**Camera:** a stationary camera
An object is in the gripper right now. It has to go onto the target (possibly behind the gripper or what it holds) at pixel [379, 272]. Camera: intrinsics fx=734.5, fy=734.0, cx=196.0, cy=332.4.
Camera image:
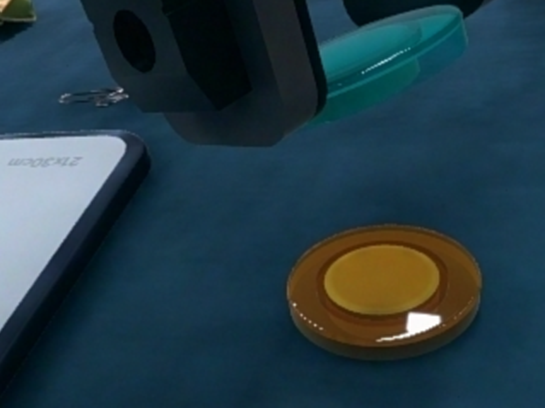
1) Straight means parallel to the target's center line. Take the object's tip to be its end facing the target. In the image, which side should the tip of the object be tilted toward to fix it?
Left
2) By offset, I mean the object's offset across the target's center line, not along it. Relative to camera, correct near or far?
Far
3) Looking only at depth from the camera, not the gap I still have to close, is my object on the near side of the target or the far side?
It's on the near side.
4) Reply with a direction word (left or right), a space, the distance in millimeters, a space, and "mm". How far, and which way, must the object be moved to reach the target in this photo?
right 3 mm
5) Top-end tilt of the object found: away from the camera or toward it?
The top end is tilted 11° away from the camera.
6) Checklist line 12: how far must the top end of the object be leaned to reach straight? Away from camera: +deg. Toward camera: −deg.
-11°
